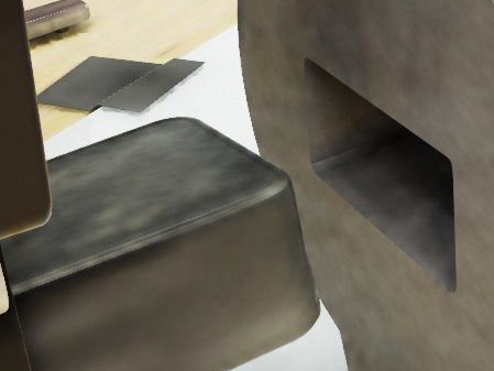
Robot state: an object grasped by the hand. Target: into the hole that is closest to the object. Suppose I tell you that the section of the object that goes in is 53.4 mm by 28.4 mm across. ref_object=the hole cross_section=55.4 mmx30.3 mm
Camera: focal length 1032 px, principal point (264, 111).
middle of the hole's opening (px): (373, 167)
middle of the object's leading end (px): (258, 205)
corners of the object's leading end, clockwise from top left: (196, 111), (303, 174), (329, 314), (223, 230)
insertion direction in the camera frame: [0.88, -0.30, 0.36]
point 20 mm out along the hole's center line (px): (287, 199)
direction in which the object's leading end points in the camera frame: [0.87, -0.32, 0.38]
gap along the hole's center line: 27 mm
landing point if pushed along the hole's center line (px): (375, 162)
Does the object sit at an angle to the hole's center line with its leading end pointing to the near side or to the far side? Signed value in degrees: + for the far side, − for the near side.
0.6
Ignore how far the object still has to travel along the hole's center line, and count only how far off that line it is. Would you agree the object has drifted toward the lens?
Yes
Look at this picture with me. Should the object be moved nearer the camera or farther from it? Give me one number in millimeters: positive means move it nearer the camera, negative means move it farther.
-2 mm
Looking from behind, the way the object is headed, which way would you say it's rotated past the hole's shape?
Counterclockwise.
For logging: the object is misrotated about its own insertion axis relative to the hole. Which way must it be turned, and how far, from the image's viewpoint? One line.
clockwise 9.7 degrees
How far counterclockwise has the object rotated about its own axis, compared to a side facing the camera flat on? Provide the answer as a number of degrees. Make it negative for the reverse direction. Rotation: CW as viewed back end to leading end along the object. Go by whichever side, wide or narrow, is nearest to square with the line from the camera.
-27.3
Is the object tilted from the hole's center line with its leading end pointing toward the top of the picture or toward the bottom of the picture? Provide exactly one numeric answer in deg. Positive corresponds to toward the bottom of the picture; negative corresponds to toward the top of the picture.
-1.3
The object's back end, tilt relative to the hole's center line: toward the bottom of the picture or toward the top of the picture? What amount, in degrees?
down, 1.3°
